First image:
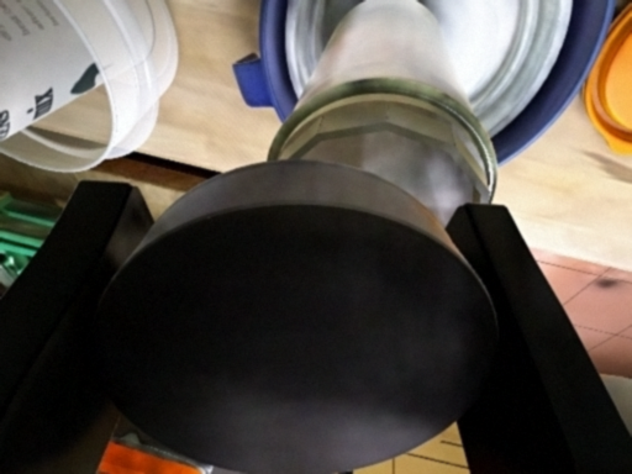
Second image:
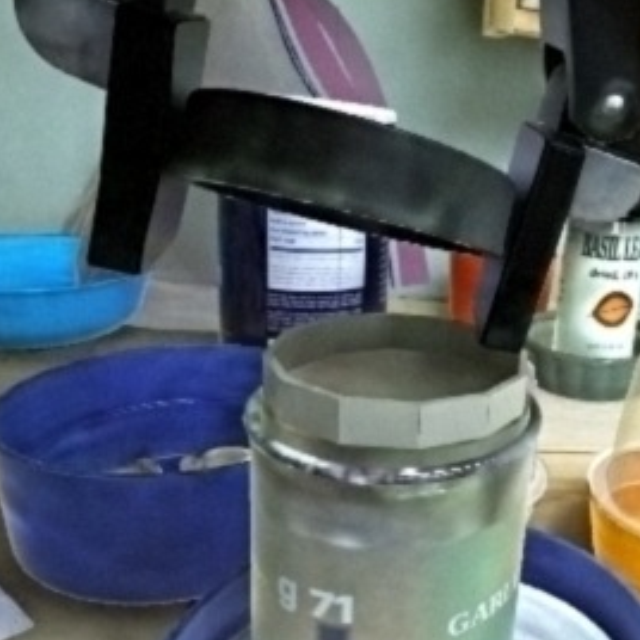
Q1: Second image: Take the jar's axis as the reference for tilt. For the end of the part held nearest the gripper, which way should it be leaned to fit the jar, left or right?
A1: left
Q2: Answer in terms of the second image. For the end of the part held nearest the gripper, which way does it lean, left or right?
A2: right
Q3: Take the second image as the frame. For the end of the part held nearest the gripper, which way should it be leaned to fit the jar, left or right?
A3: left
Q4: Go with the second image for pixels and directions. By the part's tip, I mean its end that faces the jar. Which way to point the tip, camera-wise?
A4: Away from the camera.
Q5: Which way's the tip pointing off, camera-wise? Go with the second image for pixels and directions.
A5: Toward the camera.
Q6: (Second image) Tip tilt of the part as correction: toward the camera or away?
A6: As correction, the tip should be tilted 15° away from the camera.
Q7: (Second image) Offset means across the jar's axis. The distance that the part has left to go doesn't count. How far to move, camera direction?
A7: 0.9 mm away from the camera.
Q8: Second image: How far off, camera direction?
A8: 0.9 mm too close to the camera.
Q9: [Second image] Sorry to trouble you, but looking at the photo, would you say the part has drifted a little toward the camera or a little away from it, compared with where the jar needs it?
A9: toward
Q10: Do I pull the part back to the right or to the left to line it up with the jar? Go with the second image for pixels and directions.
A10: right
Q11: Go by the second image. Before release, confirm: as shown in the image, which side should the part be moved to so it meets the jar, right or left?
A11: Right
